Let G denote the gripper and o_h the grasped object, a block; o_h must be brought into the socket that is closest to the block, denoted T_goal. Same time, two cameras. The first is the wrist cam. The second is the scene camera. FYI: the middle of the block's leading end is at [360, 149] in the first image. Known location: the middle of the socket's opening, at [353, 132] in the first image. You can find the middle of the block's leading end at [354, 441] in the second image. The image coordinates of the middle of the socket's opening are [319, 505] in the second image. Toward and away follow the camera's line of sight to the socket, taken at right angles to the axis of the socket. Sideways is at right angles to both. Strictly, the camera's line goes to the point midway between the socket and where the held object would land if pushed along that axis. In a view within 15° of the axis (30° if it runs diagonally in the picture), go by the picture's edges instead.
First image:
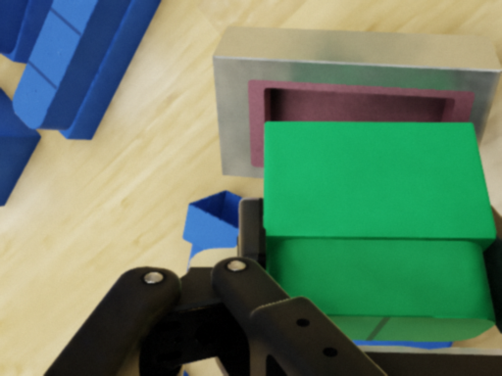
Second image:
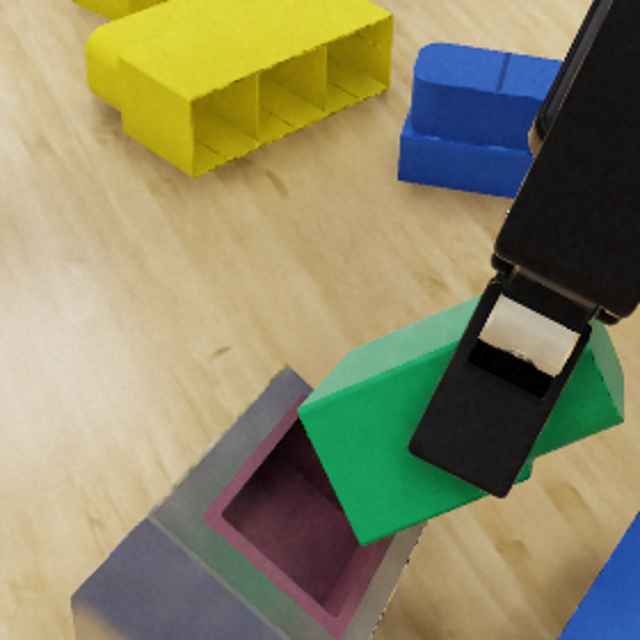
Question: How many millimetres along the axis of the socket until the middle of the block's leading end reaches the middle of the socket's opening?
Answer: 16.2 mm
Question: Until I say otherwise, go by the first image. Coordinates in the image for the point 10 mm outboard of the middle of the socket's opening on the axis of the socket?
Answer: [352, 148]
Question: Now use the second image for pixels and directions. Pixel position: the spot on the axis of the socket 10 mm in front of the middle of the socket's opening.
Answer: [348, 476]
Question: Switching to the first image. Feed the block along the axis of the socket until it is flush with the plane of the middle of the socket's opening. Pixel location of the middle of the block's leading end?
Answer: [361, 122]
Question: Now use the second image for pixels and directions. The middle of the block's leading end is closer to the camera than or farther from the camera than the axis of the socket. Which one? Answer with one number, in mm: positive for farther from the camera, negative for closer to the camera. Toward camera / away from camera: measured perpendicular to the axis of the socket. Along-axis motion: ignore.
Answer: 2.1
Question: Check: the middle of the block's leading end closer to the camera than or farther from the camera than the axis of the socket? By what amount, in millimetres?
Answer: 2.1 mm farther
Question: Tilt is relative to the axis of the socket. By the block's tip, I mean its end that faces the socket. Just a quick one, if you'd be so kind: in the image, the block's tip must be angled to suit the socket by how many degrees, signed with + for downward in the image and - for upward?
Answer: +22°
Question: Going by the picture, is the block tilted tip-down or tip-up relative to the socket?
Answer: tip-up
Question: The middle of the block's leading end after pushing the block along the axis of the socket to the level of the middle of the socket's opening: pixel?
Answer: [308, 487]
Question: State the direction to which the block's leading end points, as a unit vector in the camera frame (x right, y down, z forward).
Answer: [-0.91, 0.38, 0.16]
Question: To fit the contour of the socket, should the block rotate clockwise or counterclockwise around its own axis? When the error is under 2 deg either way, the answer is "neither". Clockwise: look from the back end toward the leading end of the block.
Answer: Counterclockwise
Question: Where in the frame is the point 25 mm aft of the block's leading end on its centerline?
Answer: [457, 398]
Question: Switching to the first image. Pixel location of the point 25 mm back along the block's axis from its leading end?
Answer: [366, 218]
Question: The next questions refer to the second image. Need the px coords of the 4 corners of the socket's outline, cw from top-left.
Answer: [305, 407], [403, 497], [336, 619], [219, 515]
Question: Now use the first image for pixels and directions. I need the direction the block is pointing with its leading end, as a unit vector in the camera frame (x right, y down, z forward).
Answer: [0.02, -0.88, 0.47]
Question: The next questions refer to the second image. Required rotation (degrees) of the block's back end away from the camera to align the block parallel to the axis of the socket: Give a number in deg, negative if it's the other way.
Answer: -10
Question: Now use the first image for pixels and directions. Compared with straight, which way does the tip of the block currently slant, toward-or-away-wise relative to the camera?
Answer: Toward the camera
